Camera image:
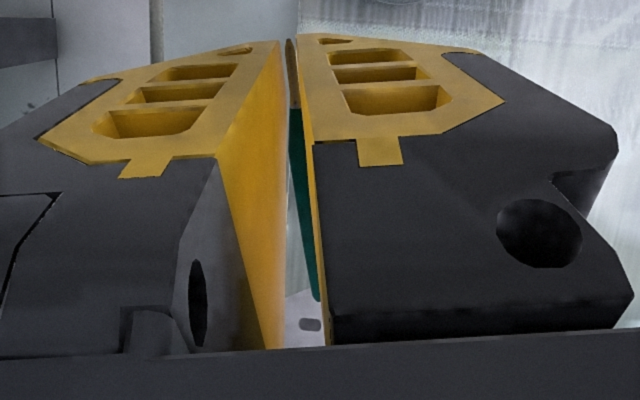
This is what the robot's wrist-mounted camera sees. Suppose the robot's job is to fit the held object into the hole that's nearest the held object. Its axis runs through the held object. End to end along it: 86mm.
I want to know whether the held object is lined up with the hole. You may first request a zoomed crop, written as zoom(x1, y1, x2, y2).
zoom(280, 230, 410, 360)
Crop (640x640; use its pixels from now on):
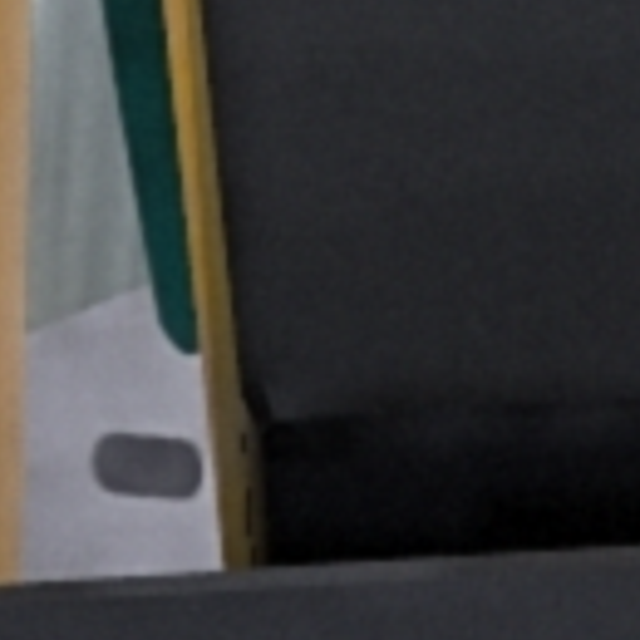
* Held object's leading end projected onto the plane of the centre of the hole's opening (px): (146, 465)
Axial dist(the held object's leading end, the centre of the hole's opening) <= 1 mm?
No
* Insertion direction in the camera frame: [-0.20, 0.67, 0.72]
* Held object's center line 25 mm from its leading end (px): (159, 85)
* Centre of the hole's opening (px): (149, 466)
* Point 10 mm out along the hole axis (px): (179, 384)
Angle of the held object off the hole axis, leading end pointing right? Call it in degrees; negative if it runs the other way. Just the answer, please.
15
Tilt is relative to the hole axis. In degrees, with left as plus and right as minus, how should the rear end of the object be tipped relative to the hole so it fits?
-15°
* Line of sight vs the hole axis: 32°
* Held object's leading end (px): (191, 343)
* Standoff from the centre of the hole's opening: 14.6 mm
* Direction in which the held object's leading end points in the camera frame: [0.07, 0.69, 0.72]
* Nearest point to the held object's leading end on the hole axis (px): (194, 344)
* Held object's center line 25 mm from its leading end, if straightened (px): (283, 94)
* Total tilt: 15°
